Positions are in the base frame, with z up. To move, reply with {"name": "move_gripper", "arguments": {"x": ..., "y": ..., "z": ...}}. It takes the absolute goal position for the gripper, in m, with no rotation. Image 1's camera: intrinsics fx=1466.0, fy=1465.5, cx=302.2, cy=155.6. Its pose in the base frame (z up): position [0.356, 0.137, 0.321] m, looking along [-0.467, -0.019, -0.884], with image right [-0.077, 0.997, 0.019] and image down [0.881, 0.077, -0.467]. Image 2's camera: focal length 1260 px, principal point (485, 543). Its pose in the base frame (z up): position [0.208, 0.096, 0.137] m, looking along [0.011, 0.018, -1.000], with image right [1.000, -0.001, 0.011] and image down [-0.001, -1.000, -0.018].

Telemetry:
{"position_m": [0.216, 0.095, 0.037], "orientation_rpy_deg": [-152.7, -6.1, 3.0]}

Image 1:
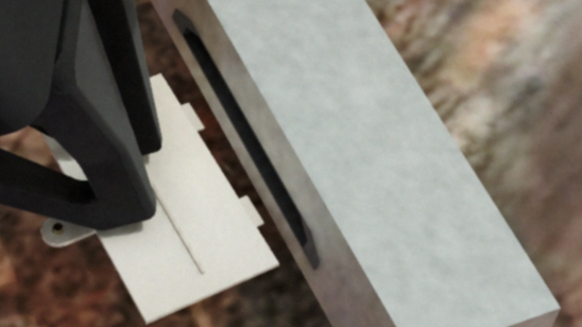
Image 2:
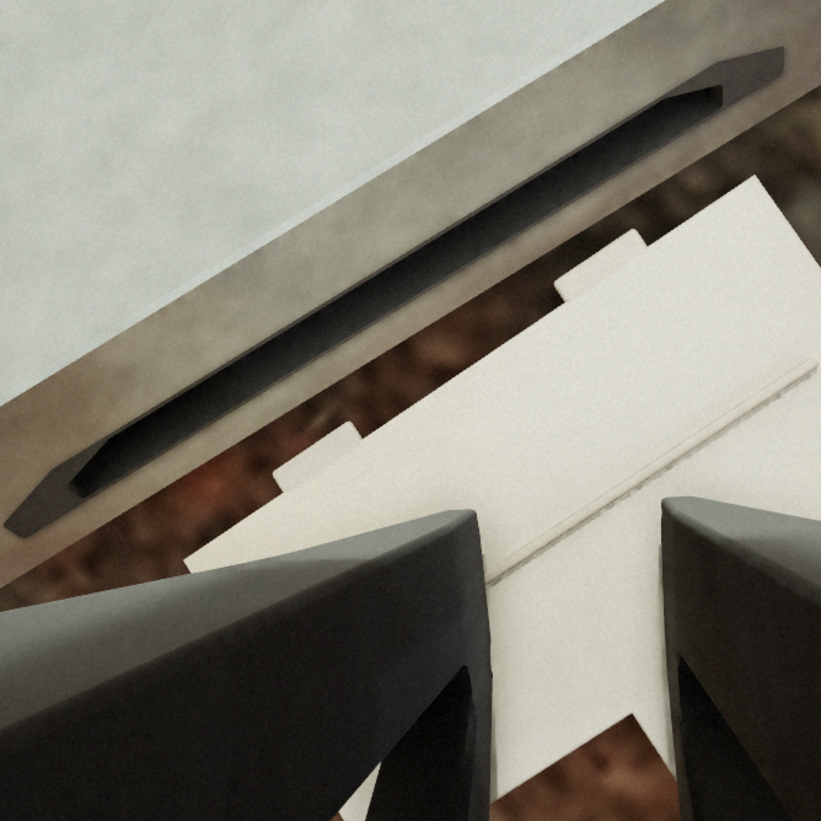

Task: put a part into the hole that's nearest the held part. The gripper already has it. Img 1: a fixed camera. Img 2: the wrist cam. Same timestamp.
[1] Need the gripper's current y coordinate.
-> 0.095 m

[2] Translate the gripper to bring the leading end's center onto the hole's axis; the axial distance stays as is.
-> {"name": "move_gripper", "arguments": {"x": 0.213, "y": 0.097, "z": 0.046}}
